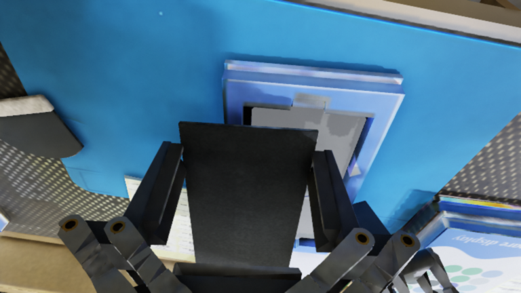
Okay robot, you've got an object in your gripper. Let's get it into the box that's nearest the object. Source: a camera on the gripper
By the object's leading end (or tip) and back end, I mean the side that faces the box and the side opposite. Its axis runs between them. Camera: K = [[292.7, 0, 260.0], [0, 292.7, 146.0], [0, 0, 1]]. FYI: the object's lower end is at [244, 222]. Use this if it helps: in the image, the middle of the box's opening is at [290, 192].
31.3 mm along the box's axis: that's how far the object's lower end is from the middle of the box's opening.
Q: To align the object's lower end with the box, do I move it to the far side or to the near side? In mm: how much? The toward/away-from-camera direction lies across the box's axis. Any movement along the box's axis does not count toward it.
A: far side, 1.1 mm
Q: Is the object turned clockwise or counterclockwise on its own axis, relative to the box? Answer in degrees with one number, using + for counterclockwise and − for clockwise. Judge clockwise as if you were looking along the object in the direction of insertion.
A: -0.6
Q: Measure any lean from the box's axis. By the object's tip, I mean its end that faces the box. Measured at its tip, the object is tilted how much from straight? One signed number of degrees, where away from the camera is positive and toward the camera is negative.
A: +8.6°
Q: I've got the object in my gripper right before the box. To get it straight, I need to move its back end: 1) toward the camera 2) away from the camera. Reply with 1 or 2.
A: 2
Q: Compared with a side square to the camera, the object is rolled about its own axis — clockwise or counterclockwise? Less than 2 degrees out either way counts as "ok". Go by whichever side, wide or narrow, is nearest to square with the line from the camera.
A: ok
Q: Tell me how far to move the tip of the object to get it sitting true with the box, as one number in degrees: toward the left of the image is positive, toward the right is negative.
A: -3.7°
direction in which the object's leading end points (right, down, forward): [0.02, -0.60, 0.80]
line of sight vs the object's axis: 51.7 degrees
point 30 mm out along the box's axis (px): [290, 226]
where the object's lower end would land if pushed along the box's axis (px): [249, 188]
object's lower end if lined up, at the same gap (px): [290, 227]
